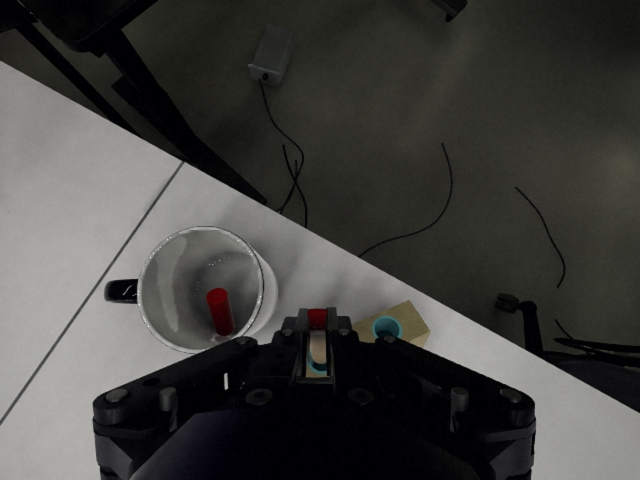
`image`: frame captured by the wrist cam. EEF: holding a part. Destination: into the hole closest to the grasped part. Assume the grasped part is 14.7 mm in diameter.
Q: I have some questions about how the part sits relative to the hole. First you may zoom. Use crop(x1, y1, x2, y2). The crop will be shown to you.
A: crop(270, 300, 370, 400)
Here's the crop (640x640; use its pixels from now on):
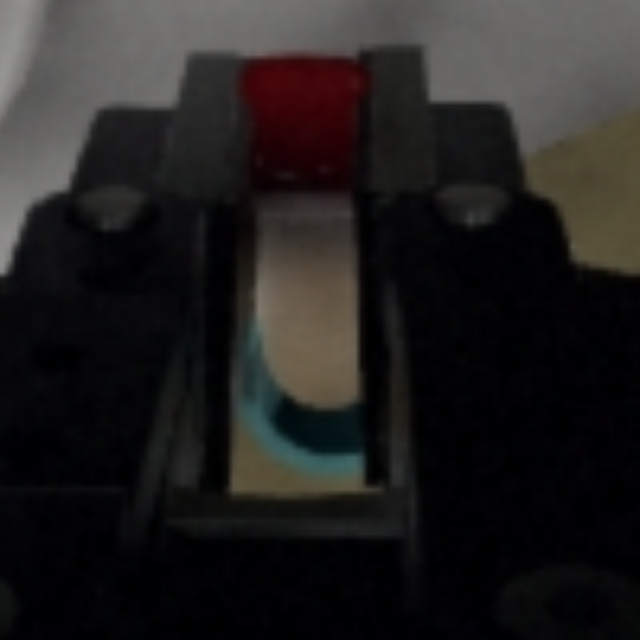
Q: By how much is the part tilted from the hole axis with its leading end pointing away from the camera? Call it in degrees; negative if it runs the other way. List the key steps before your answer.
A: Leading end at [327, 340]
50 mm back along its center line: [315, 226]
If it were straight, that would be at [298, 146]
The difference has a component of 79.2 px nearer to the camera
At about 9.97 px/mm, that's 79.2 / 9.97 = 7.9 mm
Its tail end leans asin(7.9 / 50) = 9° that way, so its leading end points further from the camera
=> 9
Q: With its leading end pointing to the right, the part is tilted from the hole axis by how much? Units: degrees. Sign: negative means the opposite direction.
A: -1
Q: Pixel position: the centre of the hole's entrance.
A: [335, 372]
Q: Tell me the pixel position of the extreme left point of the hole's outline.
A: [254, 386]
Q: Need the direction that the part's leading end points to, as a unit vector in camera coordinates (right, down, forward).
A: [0.03, 0.51, 0.86]
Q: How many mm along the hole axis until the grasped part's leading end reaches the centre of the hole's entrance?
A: 5.6 mm
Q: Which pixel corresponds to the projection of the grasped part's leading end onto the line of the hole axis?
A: [332, 355]
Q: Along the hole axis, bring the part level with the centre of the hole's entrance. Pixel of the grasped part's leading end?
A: [330, 358]
